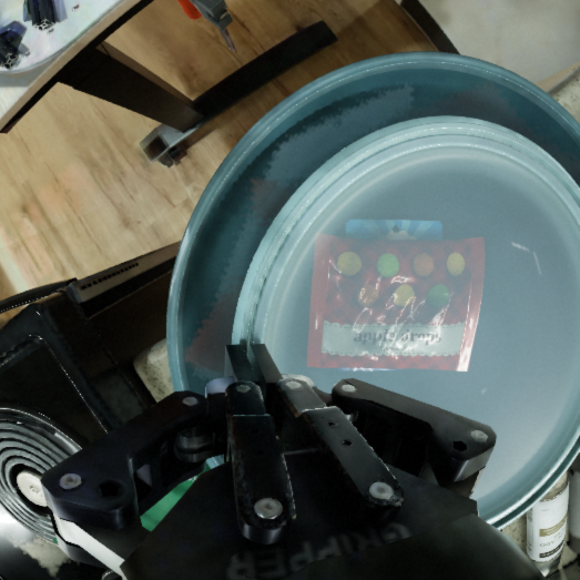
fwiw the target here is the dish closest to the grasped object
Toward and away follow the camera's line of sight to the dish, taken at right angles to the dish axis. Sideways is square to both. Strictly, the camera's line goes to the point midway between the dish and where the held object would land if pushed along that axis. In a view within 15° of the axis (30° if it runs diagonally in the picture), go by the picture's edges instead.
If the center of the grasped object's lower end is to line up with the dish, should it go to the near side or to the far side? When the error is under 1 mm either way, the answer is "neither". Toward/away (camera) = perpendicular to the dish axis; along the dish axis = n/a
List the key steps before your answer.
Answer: Leading end at [452, 365], dish at [443, 353]
Gap along the axis ≈ 15.0 mm
Pushed straight in, it lands at [443, 353]
Its miss has a component of 0.3 px to the far side
Scale that way ≈ 1.6 px/mm
Offset = 0.3 / 1.6 = 0.2 mm
So: neither
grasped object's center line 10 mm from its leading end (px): [459, 370]
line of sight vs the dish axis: 30 degrees
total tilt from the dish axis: 11 degrees
